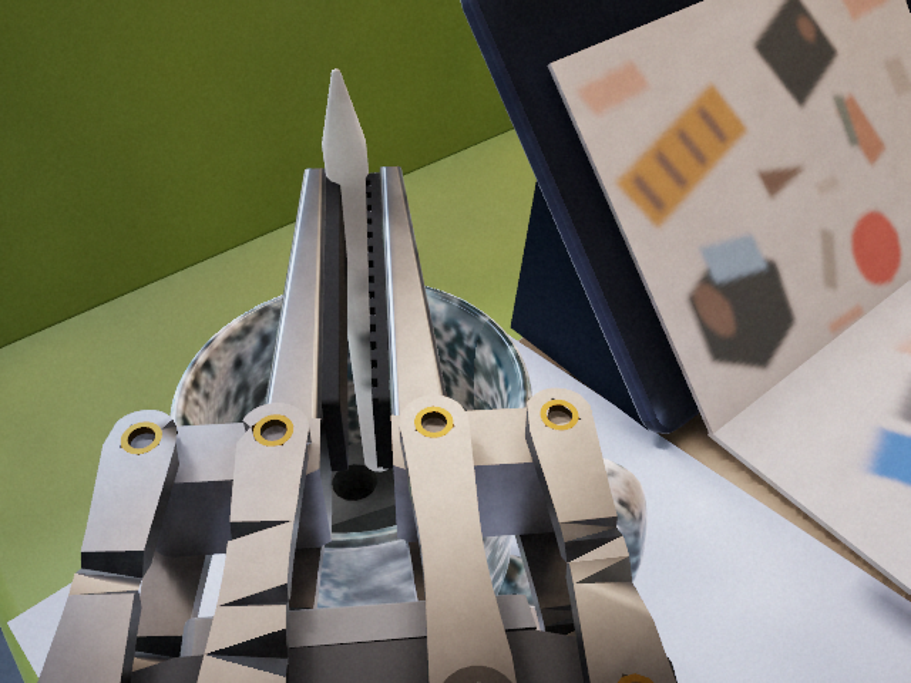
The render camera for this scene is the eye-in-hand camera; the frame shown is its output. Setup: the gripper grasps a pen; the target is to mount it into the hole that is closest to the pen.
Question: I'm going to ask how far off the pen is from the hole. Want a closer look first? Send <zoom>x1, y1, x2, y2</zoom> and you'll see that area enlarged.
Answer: <zoom>300, 370, 480, 550</zoom>
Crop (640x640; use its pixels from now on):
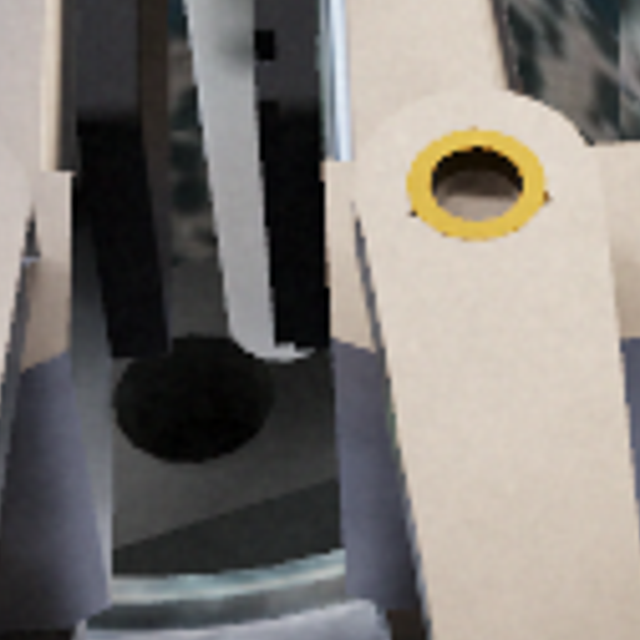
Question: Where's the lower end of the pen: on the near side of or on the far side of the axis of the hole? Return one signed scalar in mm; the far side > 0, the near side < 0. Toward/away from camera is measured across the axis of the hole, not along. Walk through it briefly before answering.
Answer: Bottom at [284, 329], hole at [193, 397]
Gap along the axis ≈ 2.0 mm
Pushed straight in, it lands at [285, 343]
Its miss has a component of 39.7 px to the far side
Scale that way ≈ 9.22 px/mm
Offset = 39.7 / 9.22 = 4.3 mm
=> +4.3
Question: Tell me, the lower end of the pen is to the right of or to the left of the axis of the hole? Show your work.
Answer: Bottom at [284, 329], hole at [193, 397]
Gap along the axis ≈ 2.0 mm
Pushed straight in, it lands at [285, 343]
Its miss has a component of 98.6 px right
Scale that way ≈ 11.88 px/mm
Offset = 98.6 / 11.88 = 8.3 mm
=> Right
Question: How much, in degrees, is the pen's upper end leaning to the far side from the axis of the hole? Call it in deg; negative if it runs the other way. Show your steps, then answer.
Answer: If it were straight, the pen would be seen about 39° from end-on
It's seen about 36° from end-on
Its upper end leans 39 - 36 = 3° to the near side, so its bottom points to the far side
=> -3
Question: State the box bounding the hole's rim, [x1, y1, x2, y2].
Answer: [113, 334, 273, 463]
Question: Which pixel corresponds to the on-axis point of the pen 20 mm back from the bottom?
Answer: [267, 185]
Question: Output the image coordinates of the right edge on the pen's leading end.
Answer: [333, 322]
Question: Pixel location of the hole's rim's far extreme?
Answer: [186, 335]
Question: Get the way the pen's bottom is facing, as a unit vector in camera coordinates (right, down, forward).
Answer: [0.00, 0.69, 0.73]
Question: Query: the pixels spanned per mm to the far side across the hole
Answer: 9.4
